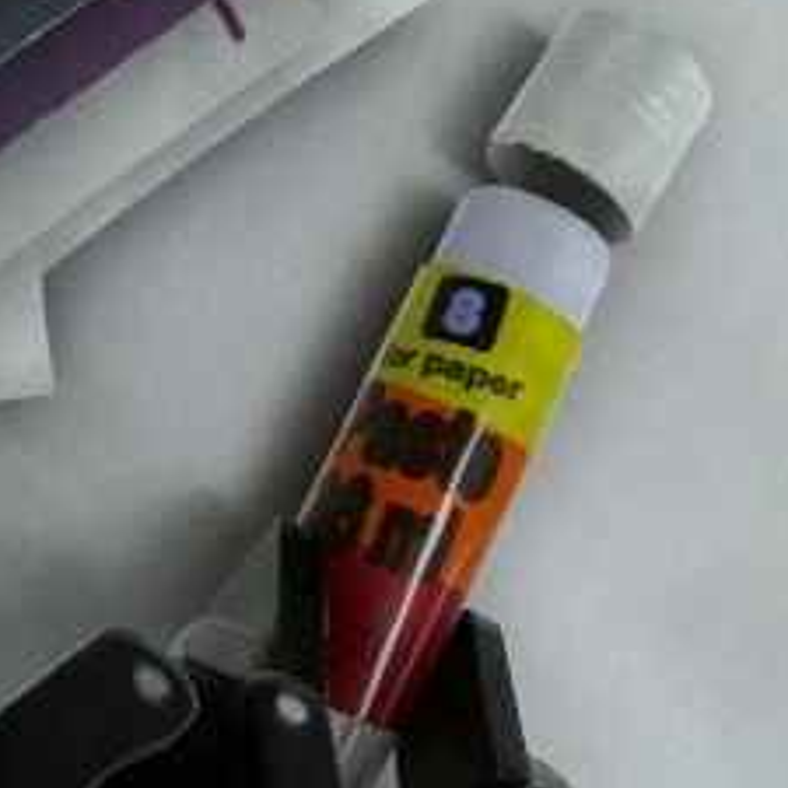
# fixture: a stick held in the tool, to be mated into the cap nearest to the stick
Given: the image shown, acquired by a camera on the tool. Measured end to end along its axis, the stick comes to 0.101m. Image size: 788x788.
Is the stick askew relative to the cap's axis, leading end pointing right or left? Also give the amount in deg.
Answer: 6.7° left
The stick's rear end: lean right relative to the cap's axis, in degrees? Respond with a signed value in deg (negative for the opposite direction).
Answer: +6.7
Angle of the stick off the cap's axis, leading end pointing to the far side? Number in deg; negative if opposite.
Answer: -1.4
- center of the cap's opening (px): (557, 194)
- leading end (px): (541, 222)
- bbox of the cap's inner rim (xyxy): [487, 143, 627, 243]
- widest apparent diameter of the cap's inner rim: 162 px
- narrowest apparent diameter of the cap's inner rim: 58 px
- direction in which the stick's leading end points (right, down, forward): [0.43, -0.88, 0.22]
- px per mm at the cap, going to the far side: 2.1
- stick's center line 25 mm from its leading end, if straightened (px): (463, 347)
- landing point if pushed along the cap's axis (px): (557, 196)
